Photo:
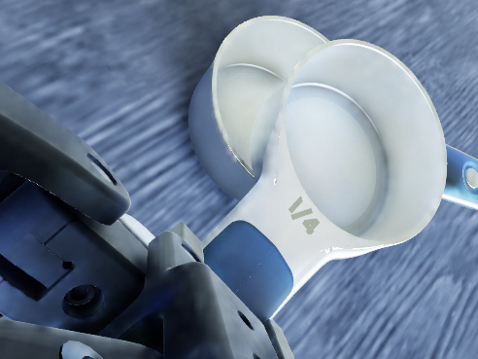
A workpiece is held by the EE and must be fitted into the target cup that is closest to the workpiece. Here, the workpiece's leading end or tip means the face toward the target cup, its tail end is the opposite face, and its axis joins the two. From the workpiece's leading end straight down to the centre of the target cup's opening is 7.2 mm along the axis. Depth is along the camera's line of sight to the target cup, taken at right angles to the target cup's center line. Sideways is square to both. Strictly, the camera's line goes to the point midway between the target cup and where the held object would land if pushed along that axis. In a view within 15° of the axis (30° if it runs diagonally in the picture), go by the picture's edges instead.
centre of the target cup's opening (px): (299, 107)
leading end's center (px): (322, 163)
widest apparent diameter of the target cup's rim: 188 px
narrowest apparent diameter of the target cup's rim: 138 px
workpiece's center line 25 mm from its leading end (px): (372, 140)
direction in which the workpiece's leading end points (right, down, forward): [-0.51, 0.14, 0.85]
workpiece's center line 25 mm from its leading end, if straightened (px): (376, 138)
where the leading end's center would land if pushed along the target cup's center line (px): (309, 169)
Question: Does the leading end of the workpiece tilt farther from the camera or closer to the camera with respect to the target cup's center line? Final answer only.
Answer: farther
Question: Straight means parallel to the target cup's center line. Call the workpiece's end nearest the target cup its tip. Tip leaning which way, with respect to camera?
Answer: Away from the camera.
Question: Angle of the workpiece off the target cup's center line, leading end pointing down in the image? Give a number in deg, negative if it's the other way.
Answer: 0
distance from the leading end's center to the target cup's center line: 21.6 mm
